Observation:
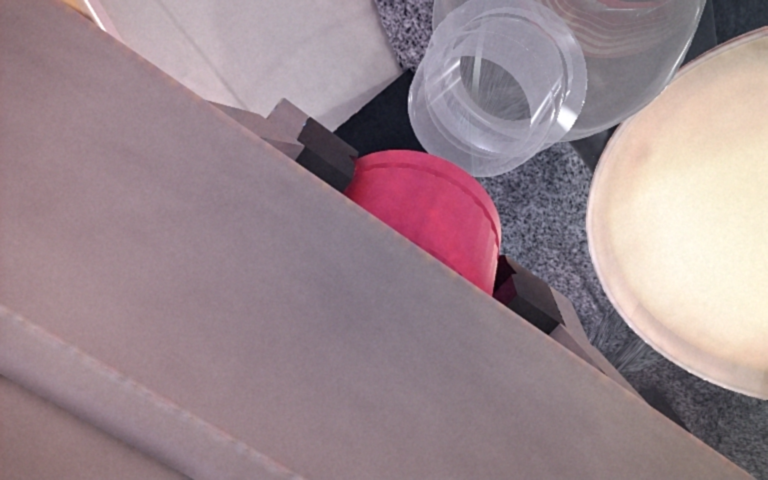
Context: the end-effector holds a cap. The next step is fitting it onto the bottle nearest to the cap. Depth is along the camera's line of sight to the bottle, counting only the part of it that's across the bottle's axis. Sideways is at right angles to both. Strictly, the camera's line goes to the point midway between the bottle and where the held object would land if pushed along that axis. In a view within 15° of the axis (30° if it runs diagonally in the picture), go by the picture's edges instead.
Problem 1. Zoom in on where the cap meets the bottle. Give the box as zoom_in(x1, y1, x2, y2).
zoom_in(160, 0, 620, 460)
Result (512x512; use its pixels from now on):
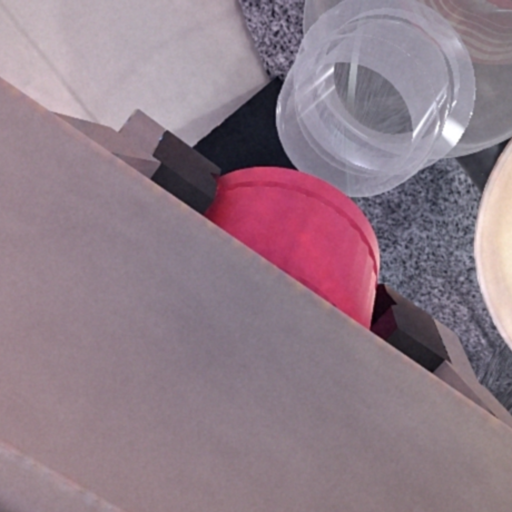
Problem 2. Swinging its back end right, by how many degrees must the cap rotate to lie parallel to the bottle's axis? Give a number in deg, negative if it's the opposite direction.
-13.0
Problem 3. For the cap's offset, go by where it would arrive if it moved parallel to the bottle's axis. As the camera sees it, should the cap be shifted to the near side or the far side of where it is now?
the near side
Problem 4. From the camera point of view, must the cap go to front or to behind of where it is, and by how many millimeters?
To front, 12.6 mm
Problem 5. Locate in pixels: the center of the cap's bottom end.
(276, 255)
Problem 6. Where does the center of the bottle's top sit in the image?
(346, 127)
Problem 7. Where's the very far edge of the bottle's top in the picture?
(305, 179)
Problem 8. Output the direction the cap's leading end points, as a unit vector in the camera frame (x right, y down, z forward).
[0.20, -0.60, 0.77]
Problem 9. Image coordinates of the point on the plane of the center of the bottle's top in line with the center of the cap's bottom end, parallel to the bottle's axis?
(325, 194)
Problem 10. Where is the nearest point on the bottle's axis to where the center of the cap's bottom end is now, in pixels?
(297, 184)
